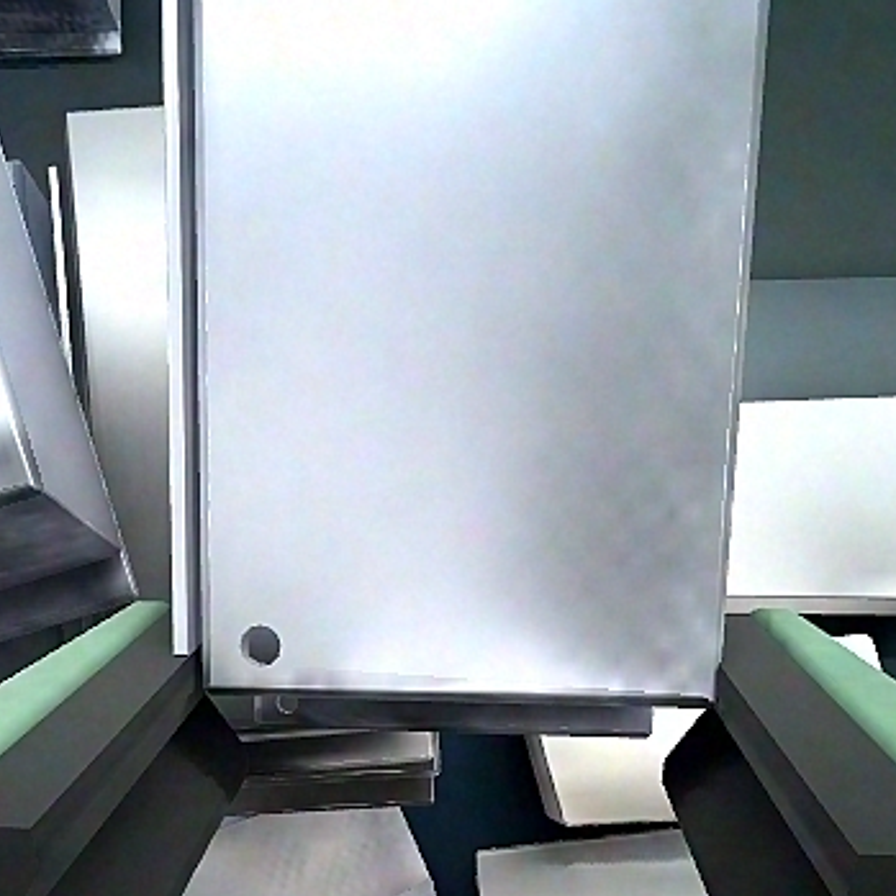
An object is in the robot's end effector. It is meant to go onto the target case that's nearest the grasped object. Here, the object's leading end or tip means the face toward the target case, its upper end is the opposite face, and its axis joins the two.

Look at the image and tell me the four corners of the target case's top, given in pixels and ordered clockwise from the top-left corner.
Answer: x=58, y=106, x=384, y=83, x=439, y=719, x=109, y=747
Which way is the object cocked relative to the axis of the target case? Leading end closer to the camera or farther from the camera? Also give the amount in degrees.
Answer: Farther, 8°
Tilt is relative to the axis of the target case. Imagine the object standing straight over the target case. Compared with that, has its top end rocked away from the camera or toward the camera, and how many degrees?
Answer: Toward the camera, 8 degrees.
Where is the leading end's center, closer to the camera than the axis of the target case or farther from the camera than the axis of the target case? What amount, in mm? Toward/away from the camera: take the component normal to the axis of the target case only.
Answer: Farther, 0.1 mm
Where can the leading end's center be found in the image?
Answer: x=461, y=299
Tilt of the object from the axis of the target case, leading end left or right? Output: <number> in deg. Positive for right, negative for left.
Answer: 7
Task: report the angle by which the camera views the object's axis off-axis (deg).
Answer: 20°
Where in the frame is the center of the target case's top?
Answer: x=248, y=411
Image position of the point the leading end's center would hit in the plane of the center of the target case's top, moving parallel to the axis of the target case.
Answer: x=449, y=386
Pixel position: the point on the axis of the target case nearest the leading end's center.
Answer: x=213, y=330
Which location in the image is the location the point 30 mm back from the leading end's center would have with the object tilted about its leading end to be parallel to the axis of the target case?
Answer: x=487, y=119
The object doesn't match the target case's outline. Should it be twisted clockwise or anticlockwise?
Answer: anticlockwise
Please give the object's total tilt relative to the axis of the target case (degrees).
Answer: 11°
